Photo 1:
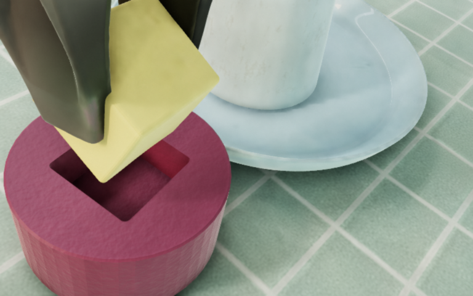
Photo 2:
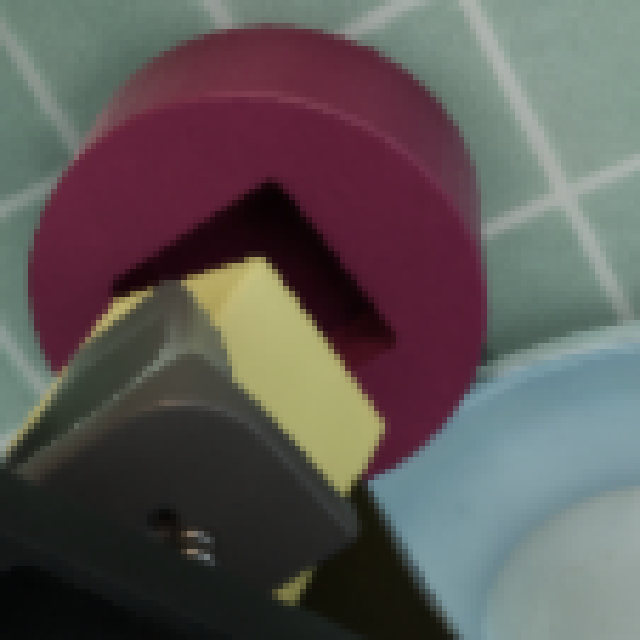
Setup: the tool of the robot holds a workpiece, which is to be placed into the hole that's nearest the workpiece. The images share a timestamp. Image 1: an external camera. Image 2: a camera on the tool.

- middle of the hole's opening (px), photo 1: (123, 162)
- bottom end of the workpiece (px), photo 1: (109, 115)
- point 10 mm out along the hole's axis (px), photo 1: (123, 144)
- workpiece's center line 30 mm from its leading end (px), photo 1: (140, 66)
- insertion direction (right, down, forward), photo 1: [-0.17, 0.67, 0.72]
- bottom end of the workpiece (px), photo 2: (247, 364)
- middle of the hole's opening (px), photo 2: (253, 313)
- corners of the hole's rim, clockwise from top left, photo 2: (105, 285), (274, 175), (403, 341), (235, 437)
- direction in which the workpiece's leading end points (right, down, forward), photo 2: [0.44, -0.63, 0.64]
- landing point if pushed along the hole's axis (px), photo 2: (264, 292)
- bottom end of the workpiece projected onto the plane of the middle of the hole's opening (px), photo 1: (110, 160)
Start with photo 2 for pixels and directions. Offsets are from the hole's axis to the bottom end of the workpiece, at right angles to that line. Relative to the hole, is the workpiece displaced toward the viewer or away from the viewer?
Toward the viewer
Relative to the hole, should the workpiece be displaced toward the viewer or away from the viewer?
Away from the viewer
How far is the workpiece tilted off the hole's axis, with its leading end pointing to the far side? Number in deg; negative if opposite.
-19
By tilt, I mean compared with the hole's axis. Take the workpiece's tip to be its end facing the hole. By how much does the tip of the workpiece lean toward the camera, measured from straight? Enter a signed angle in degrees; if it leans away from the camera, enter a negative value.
19°
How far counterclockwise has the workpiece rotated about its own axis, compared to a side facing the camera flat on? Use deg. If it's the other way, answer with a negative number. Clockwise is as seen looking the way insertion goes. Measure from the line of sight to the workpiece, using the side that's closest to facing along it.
-29
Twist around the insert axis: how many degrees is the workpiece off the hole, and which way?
3°, clockwise
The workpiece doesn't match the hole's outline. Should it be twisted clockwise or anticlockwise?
anticlockwise
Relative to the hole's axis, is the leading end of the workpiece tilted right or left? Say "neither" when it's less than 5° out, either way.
right
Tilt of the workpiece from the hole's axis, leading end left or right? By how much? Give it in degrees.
right, 16°
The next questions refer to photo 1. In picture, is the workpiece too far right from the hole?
No
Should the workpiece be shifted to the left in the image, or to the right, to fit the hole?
It should be shifted to the right.
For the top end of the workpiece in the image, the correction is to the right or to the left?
left
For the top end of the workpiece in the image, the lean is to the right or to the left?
right
